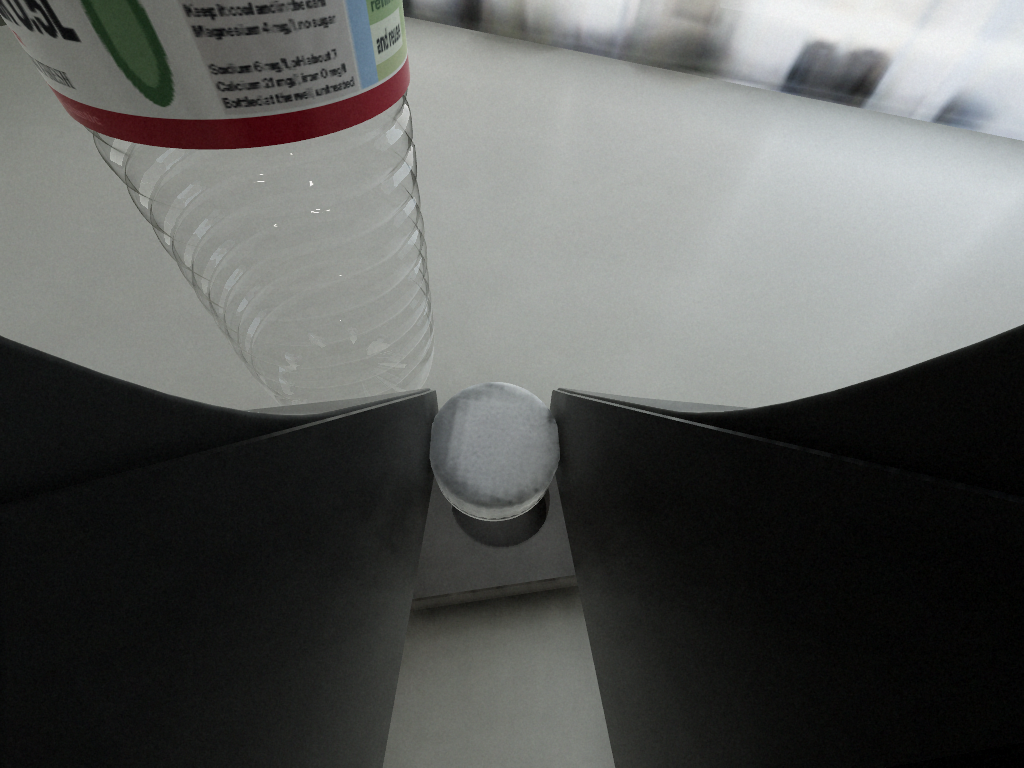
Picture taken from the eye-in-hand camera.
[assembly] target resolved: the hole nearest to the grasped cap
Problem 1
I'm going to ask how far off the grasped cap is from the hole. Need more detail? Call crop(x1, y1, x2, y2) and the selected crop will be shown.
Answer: crop(340, 340, 630, 630)
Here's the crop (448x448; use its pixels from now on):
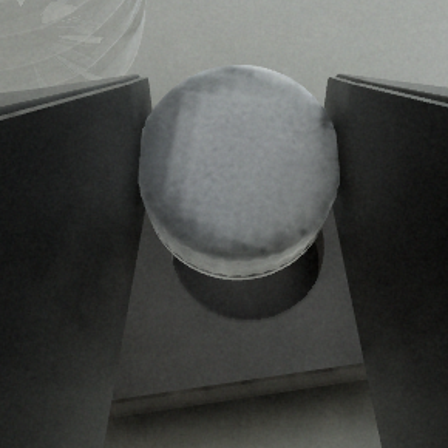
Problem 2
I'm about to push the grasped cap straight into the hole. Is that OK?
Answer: No. Tilt the grasped cap's upper end 10.7° away from the camera, pivoting on its bottom. Shift the grasped cap 2.4 mm right and 3.9 mm away from the camera. Then slide it straight in.
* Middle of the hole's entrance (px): (248, 241)
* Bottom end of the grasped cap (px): (238, 184)
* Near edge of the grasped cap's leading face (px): (230, 279)
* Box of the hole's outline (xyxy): [171, 173, 323, 319]
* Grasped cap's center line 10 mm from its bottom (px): (239, 163)
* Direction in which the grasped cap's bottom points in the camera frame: [-0.05, 0.44, 0.90]
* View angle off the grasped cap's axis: 16.2°
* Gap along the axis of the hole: 31.7 mm
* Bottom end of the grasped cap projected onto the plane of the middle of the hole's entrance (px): (233, 260)
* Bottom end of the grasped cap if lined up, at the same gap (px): (256, 162)
